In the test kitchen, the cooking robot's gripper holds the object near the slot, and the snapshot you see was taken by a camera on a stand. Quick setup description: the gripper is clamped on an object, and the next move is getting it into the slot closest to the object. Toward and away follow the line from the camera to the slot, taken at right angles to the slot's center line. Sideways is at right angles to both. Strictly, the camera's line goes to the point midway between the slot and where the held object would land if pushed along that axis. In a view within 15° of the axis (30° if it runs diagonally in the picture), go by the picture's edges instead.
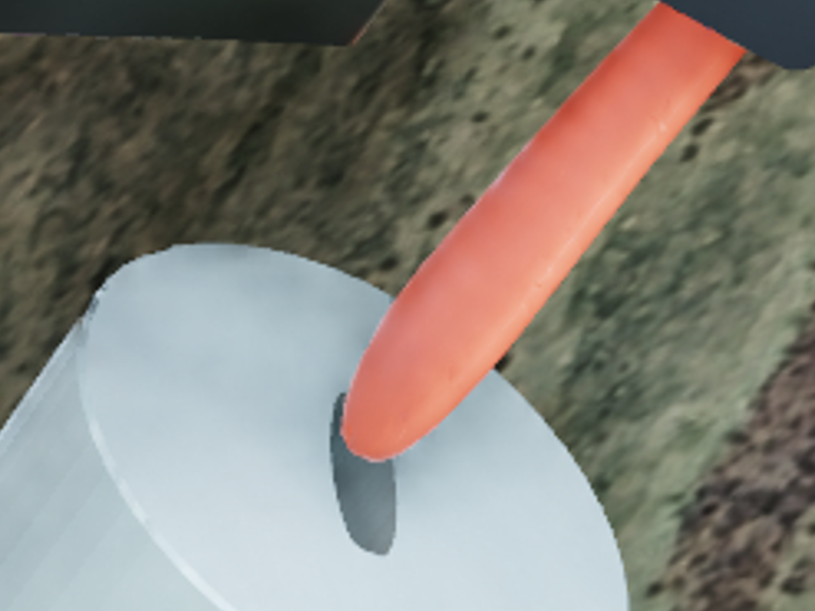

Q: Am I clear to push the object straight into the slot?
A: No. Tilt the object's tail end 3 degrees left, pivoting on its leading end. Move the object 3.3 mm right and 3.2 mm away from the camera. Then slide it straight in.
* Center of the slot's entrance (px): (363, 472)
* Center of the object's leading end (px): (347, 437)
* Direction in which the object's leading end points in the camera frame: [-0.52, 0.62, 0.59]
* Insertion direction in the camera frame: [-0.48, 0.64, 0.59]
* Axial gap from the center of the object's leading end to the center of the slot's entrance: 4.2 mm
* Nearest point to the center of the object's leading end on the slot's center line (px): (385, 444)
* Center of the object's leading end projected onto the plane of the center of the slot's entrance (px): (325, 465)
